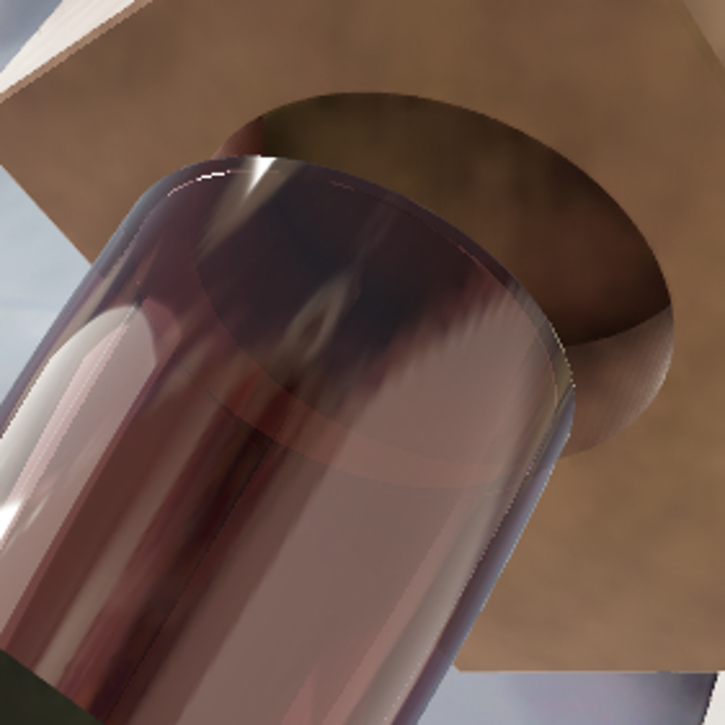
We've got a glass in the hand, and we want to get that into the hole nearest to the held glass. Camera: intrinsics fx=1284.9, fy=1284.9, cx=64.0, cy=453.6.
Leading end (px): [331, 343]
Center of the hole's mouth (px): [411, 299]
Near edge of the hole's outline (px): [511, 126]
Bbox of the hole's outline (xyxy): [190, 92, 674, 465]
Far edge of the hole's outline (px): [338, 424]
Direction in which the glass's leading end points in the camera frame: [0.51, -0.75, 0.41]
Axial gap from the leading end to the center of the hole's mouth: 12.5 mm
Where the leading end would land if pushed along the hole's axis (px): [361, 290]
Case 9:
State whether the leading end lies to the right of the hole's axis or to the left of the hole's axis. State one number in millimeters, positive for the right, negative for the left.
-7.7
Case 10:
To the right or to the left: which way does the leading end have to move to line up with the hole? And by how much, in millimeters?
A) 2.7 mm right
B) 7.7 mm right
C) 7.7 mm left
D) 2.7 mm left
B
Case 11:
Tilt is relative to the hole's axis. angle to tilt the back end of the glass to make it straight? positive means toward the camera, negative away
+4°
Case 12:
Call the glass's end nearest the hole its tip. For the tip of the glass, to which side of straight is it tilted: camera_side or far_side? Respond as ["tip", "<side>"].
["tip", "camera_side"]
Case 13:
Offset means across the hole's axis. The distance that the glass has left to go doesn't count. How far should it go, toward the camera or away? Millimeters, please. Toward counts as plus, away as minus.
+3.3 mm
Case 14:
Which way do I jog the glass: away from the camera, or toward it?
toward
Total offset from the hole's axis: 8.4 mm
